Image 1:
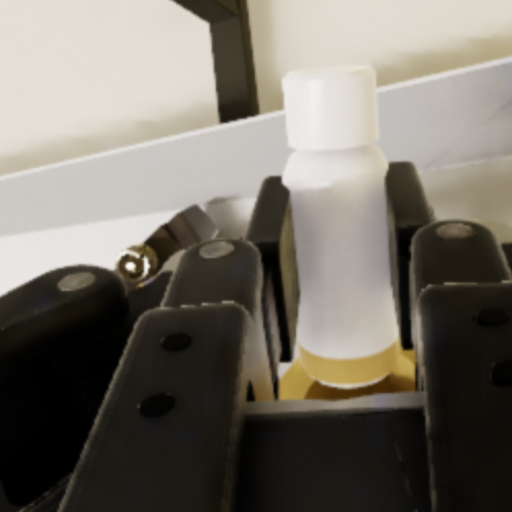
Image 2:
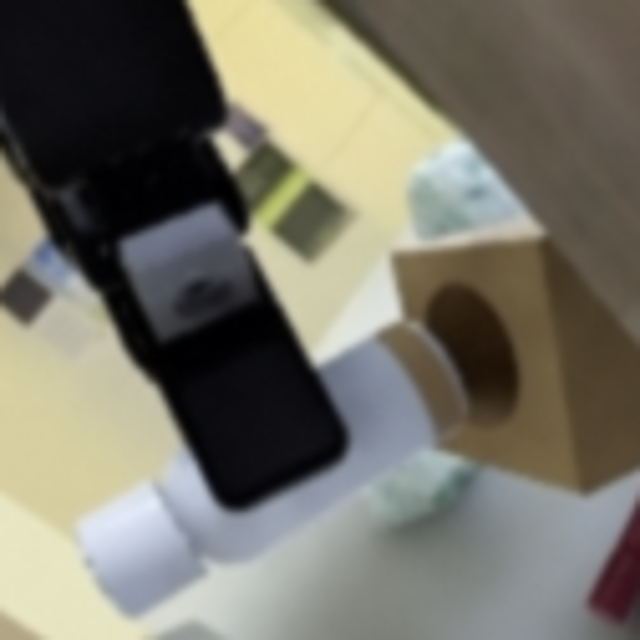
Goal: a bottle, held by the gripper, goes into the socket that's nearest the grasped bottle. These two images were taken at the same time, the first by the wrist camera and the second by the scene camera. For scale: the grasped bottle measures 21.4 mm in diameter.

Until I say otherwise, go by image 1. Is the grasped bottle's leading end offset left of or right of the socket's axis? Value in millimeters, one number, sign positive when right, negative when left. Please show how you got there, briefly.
Leading end at x=350, y=365, socket at x=359, y=390
Gap along the axis ≈ 7.0 mm
Pushed straight in, it lands at x=360, y=389
Its miss has a component of 1.0 px right
Scale that way ≈ 4.51 px/mm
Offset = 1.0 / 4.51 = 0.2 mm
Answer: +0.2
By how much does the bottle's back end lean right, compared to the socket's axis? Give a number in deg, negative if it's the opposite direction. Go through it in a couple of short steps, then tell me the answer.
Leading end at x=350, y=365
50 mm back along its center line: x=333, y=138
If it were straight, that would be at x=265, y=160
The difference has a component of 72.5 px right
At about 5.25 px/mm, that's 72.5 / 5.25 = 13.8 mm
Its back end leans asin(13.8 / 50) = 16° that way, so its leading end points left
Answer: +16
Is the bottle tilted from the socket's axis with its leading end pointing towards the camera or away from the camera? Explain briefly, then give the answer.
If it were straight, the bottle would be seen about 55° from end-on
It's seen about 60° from end-on
Its back end leans 60 - 55 = 5° away from the camera, so its leading end points towards the camera
Answer: towards
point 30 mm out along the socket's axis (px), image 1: x=313, y=279
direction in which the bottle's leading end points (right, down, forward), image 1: [0.08, 0.95, 0.31]
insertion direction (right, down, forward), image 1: [0.34, 0.85, 0.40]
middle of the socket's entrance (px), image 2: x=468, y=357
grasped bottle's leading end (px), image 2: x=435, y=370
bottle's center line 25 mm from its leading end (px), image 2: x=312, y=445
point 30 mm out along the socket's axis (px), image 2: x=318, y=410
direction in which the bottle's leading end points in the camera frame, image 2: [0.84, -0.50, 0.23]
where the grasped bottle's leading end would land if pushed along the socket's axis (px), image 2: x=467, y=358
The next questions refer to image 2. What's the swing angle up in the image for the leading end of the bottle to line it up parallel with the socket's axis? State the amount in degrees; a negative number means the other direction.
-11
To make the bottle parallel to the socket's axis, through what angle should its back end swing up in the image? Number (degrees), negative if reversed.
+11
